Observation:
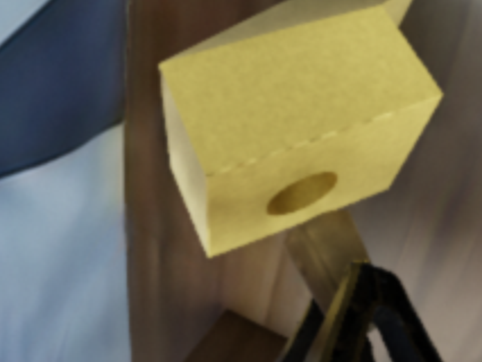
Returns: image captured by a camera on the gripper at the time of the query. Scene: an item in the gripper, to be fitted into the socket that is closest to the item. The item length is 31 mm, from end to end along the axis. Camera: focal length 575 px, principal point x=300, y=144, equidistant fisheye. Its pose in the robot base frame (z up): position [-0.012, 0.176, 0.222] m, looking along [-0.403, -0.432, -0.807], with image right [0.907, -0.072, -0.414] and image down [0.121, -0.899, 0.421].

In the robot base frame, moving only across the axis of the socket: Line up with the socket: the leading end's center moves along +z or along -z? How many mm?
-z, 4.6 mm

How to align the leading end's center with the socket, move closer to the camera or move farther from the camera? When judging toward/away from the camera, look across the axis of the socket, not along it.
Farther

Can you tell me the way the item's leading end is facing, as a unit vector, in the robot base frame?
[-0.66, 0.51, -0.54]

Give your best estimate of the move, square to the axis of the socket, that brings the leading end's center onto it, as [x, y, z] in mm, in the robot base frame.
[-0.5, -4.5, -4.6]

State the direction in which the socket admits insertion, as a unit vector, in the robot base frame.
[-0.65, 0.58, -0.50]

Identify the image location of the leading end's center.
x=316, y=230

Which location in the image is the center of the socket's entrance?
x=302, y=194

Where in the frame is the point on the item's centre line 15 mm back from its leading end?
x=340, y=276

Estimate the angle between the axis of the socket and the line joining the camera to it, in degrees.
70.1 degrees

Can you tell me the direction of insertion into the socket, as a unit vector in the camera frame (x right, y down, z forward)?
[-0.42, -0.81, 0.41]

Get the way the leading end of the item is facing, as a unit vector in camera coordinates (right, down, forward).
[-0.41, -0.77, 0.48]

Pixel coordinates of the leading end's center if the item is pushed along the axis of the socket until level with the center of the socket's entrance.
x=296, y=189

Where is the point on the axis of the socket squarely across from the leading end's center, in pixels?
x=322, y=234

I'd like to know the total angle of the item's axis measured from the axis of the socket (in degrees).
4.7 degrees
